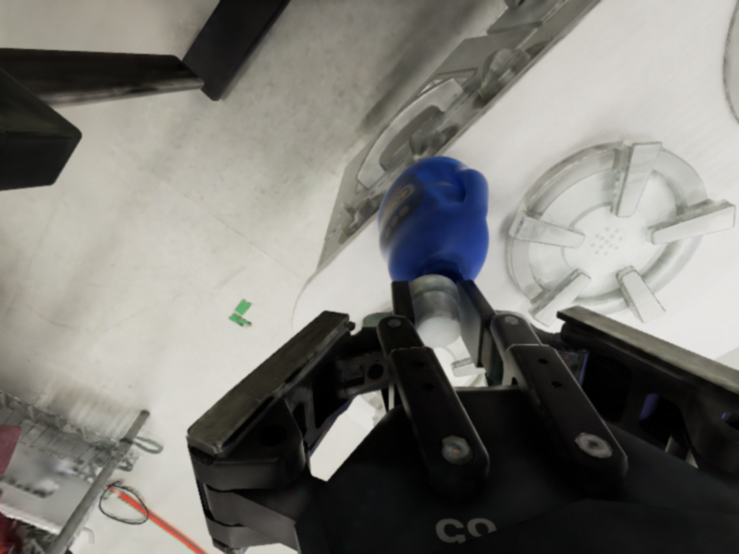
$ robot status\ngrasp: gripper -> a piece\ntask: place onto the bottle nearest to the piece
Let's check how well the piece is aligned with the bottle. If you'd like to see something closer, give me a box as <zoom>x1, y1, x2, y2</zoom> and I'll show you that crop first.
<zoom>360, 230, 500, 370</zoom>
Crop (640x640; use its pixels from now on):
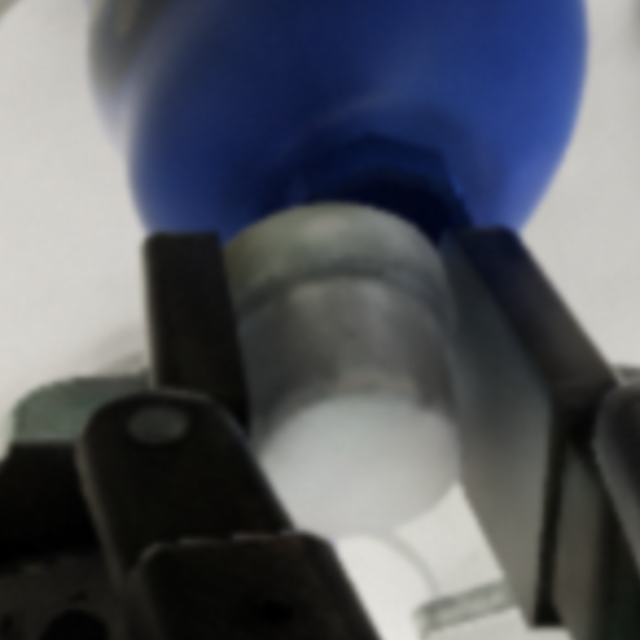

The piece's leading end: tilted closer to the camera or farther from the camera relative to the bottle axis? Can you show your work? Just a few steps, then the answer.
Leading end at [320, 298]
20 mm back along its center line: [352, 441]
If it were straight, that would be at [346, 420]
The difference has a component of 22.5 px farther from the camera
At about 8.93 px/mm, that's 22.5 / 8.93 = 2.5 mm
Its tail end leans asin(2.5 / 20) = 7° that way, so its leading end points closer to the camera
Final answer: Closer

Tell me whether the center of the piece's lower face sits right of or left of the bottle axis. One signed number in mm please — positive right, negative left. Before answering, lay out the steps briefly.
Leading end at [320, 298], bottle at [381, 252]
Gap along the axis ≈ 2.4 mm
Pushed straight on, it lands at [317, 285]
Its miss has a component of 69.9 px left
Scale that way ≈ 10.18 px/mm
Offset = 69.9 / 10.18 = 6.9 mm
Final answer: -6.9

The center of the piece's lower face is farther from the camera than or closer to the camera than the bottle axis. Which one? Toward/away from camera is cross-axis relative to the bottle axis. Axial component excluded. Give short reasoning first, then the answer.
Leading end at [320, 298], bottle at [381, 252]
Gap along the axis ≈ 2.4 mm
Pushed straight on, it lands at [317, 285]
Its miss has a component of 17.6 px farther from the camera
Scale that way ≈ 8.45 px/mm
Offset = 17.6 / 8.45 = 2.1 mm
Final answer: Farther
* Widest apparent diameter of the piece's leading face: 252 px
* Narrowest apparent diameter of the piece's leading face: 188 px
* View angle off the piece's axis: 41°
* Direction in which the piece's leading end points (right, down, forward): [-0.02, -0.60, 0.80]
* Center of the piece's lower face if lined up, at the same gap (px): [384, 265]
